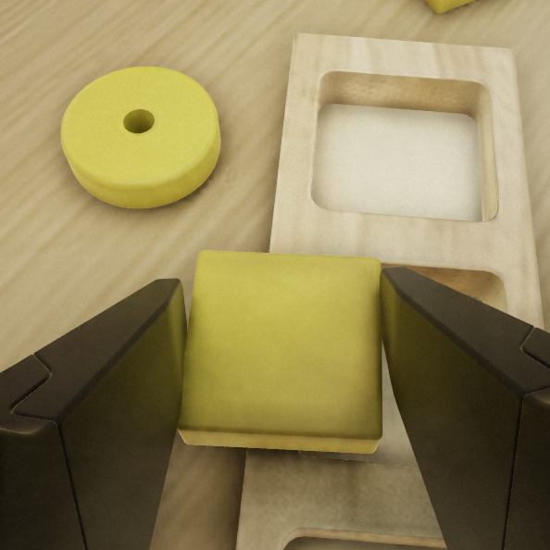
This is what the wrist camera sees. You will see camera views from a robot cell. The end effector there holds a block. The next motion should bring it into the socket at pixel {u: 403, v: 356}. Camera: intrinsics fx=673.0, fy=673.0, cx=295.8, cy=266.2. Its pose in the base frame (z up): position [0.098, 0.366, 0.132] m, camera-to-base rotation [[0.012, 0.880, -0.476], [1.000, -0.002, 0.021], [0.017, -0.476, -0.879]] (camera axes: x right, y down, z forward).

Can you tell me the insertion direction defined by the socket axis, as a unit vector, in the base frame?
[0.00, 0.00, -1.00]
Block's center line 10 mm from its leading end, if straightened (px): (284, 338)
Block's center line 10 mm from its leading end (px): (284, 338)
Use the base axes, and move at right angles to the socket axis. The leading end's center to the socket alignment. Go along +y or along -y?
+y
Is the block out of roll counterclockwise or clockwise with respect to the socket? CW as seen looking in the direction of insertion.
Counterclockwise
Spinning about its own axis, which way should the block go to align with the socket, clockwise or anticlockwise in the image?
It should go clockwise.
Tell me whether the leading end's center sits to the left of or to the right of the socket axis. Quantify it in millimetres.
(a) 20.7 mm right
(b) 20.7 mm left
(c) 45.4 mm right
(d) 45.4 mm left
b
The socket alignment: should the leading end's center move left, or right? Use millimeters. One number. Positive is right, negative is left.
20.7
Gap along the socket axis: 5.8 mm
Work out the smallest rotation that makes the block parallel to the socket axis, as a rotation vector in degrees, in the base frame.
[-1, 0, 0]
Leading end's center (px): (284, 360)
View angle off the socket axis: 23°
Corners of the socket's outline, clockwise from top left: (304, 255), (504, 271), (519, 475), (287, 454)
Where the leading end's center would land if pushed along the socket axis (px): (284, 371)
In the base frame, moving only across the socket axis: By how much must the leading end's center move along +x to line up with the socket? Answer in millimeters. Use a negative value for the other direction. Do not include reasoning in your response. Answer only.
-2.7
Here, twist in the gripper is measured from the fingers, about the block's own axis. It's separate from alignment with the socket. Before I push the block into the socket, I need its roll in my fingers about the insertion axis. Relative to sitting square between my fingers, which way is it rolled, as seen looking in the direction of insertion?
Clockwise
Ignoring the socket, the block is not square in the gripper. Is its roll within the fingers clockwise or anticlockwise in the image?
Clockwise
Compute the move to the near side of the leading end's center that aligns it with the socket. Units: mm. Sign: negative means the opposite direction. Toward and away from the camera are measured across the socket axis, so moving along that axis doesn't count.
-8.3
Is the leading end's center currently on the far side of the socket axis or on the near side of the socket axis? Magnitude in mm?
8.3 mm to the near side
